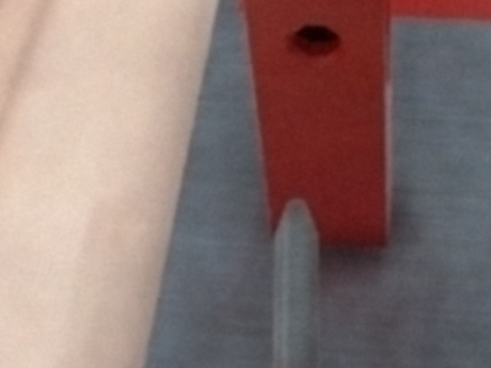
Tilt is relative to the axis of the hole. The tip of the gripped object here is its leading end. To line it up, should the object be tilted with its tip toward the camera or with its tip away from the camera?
Tilt it 4° with its tip toward the camera.
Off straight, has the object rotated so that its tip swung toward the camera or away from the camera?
Away from the camera
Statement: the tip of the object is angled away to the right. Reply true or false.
false
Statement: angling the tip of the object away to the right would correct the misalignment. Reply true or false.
true
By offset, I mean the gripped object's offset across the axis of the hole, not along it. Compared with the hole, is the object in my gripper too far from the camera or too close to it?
It's too far from the camera.
